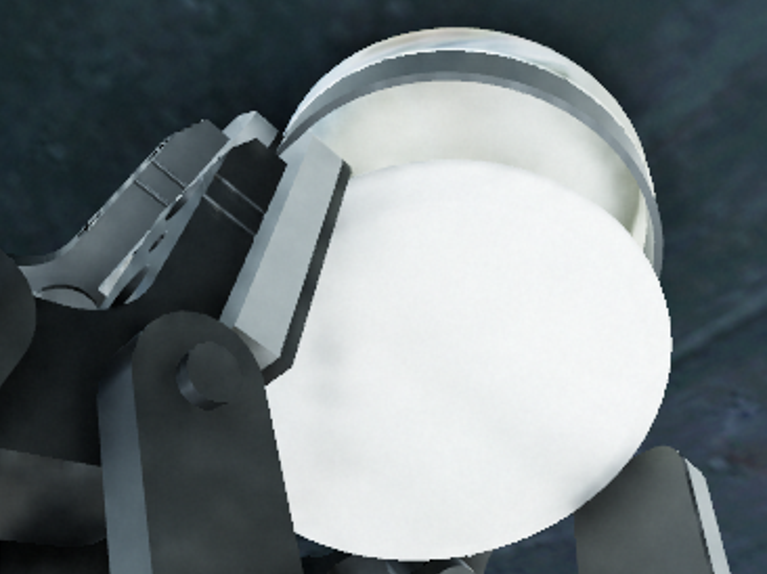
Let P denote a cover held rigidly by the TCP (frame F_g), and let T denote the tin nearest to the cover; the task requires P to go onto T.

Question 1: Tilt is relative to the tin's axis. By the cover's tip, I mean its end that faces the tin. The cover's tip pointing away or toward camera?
away
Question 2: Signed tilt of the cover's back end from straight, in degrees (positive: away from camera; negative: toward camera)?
-10°
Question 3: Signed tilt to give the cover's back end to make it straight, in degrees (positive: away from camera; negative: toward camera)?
+10°
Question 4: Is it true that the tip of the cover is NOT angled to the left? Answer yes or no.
no
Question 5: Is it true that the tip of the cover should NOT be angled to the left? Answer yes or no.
yes
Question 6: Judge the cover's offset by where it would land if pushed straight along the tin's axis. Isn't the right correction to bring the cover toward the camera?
Yes
